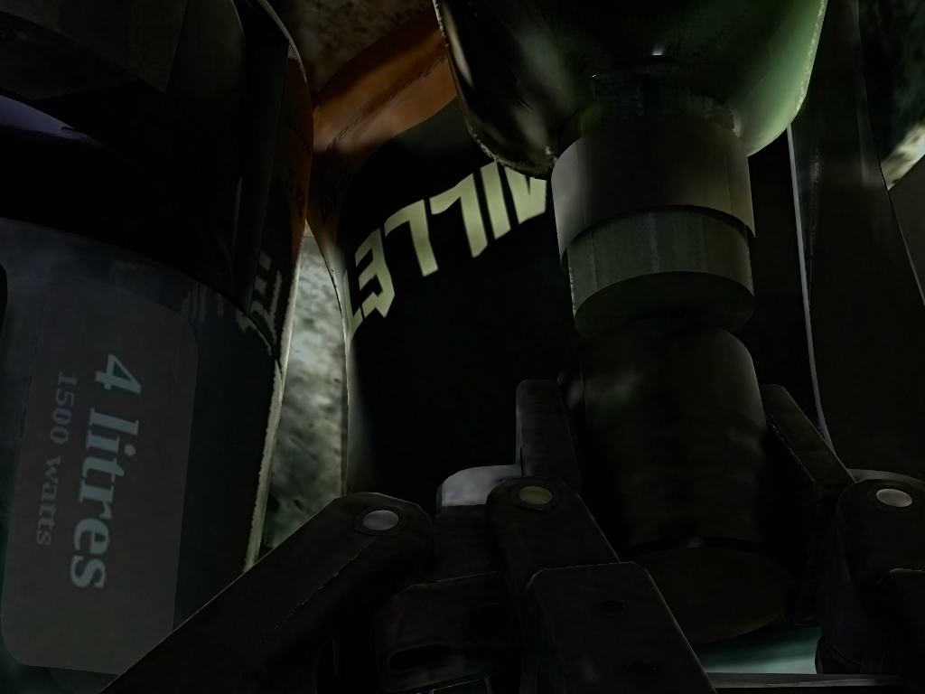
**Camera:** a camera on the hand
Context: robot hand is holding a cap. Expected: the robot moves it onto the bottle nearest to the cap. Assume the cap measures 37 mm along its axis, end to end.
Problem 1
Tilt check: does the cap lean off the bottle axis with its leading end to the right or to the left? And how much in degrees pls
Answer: 2 deg left
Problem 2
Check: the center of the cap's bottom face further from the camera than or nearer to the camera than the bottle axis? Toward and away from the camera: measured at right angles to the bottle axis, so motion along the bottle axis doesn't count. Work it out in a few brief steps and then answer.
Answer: Leading end at (654, 382), bottle at (663, 316)
Gap along the axis ≈ 7.5 mm
Pushed straight on, it lands at (650, 340)
Its miss has a component of 22.7 px further from the camera
Scale that way ≈ 2.8 px/mm
Offset = 22.7 / 2.8 = 8.1 mm
So: further
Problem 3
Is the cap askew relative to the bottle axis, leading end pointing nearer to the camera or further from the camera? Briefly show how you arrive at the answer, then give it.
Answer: If it were straight, the cap would be seen about 67° from end-on
It's seen about 52° from end-on
Its back end leans 67 - 52 = 15° nearer to the camera, so its leading end points further from the camera
So: further
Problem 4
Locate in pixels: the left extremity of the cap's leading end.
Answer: (557, 394)
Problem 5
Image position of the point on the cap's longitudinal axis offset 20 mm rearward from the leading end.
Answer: (669, 490)
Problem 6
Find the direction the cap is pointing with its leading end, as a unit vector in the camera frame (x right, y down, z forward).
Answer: [0.01, -0.76, 0.65]
